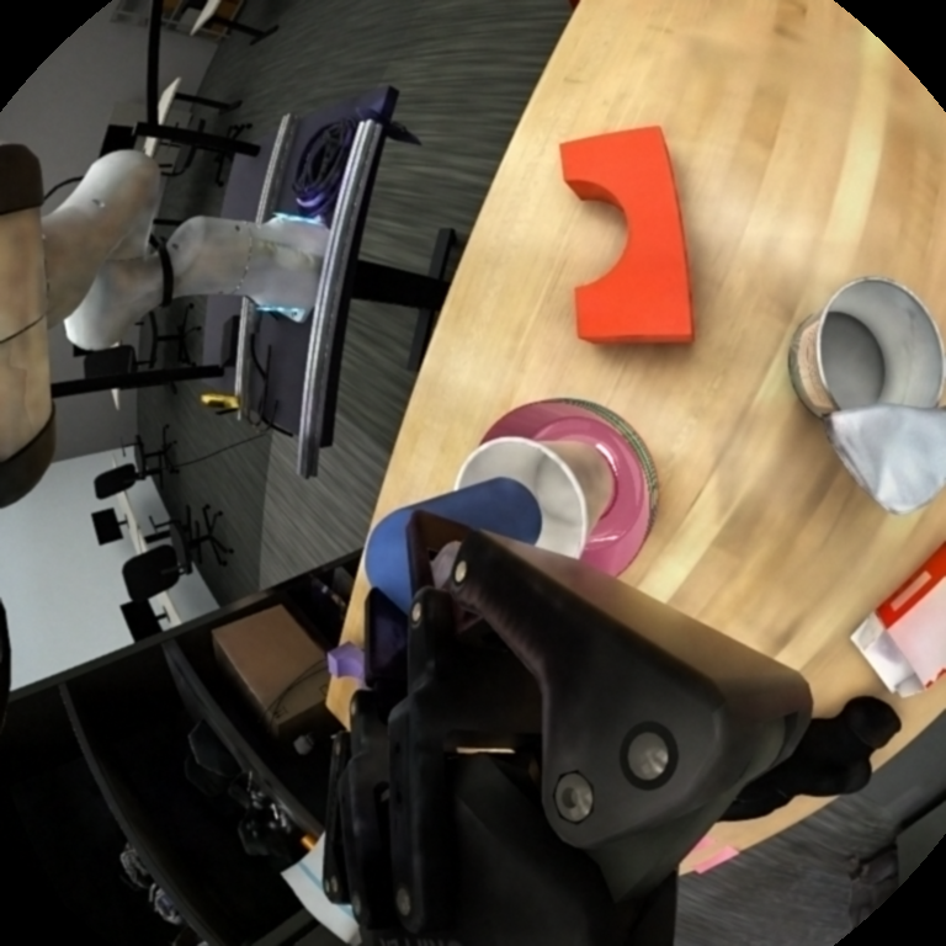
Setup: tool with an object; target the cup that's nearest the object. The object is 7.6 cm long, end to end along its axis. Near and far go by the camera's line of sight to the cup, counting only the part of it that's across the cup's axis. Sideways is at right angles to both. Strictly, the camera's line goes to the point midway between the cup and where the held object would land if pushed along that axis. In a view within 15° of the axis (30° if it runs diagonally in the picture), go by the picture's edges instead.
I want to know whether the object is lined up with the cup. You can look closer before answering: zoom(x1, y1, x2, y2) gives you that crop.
zoom(370, 360, 640, 630)
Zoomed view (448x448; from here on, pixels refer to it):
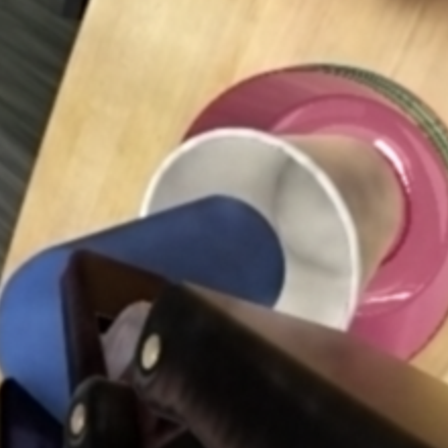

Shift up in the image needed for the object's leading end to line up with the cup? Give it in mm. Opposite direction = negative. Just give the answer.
-2.5

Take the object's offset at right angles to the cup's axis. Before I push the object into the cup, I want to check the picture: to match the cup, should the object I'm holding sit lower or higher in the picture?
lower

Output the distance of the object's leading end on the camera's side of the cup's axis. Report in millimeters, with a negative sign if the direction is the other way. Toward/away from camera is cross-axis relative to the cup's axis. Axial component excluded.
2.2

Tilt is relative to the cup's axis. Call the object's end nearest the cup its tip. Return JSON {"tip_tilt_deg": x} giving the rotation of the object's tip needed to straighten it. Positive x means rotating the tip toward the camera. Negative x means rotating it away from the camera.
{"tip_tilt_deg": 8}

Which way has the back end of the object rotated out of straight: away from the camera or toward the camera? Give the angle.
Toward the camera, 8°

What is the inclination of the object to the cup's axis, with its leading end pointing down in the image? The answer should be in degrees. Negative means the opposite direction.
0

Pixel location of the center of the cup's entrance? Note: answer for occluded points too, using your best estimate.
[239, 262]

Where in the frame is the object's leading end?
[221, 263]

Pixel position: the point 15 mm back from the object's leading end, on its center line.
[199, 275]

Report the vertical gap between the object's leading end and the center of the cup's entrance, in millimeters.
11.8

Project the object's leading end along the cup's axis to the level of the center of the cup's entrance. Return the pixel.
[240, 252]
